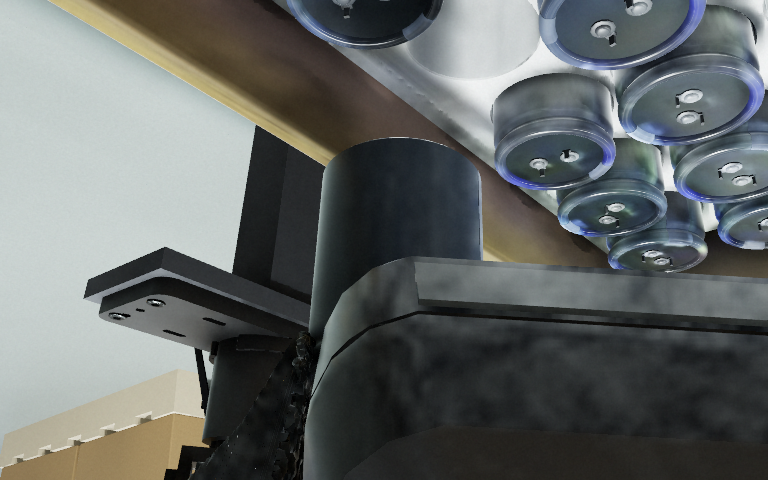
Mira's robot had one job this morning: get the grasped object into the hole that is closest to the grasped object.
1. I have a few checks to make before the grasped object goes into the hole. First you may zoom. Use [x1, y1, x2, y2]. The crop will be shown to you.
[120, 0, 580, 460]
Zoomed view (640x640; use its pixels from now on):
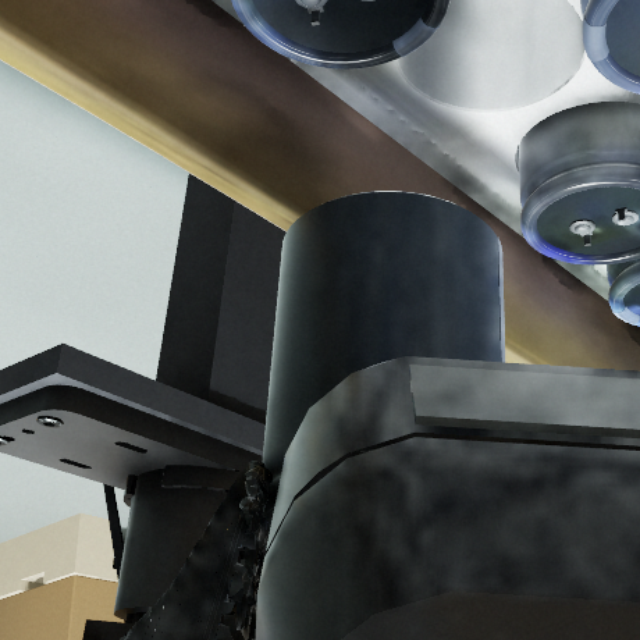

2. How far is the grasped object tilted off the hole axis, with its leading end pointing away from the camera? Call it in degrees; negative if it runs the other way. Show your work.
If it were straight, the grasped object would be seen about 60° from end-on
It's seen about 58° from end-on
Its rear end leans 60 - 58 = 2° towards the camera, so its leading end points away from the camera
Answer: 2

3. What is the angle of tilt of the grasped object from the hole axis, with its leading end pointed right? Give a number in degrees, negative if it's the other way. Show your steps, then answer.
Leading end at x=392, y=250
10 mm back along its center line: x=390, y=300
If it were straight, that would be at x=389, y=301
The difference has a component of 1.0 px right
At about 5.85 px/mm, that's 1.0 / 5.85 = 0.2 mm
Its rear end leans asin(0.2 / 10) = 1° that way, so its leading end points left
Answer: -1

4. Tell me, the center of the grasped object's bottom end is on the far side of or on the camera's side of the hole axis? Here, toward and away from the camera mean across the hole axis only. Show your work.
Leading end at x=392, y=250, hole at x=489, y=50
Gap along the axis ≈ 55.3 mm
Pushed straight in, it lands at x=403, y=11
Its miss has a component of 39.3 px towards the camera
Scale that way ≈ 3.49 px/mm
Offset = 39.3 / 3.49 = 11.3 mm
Answer: Camera's side
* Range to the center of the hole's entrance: 21.3 cm
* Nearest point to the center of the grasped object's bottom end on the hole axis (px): x=489, y=283
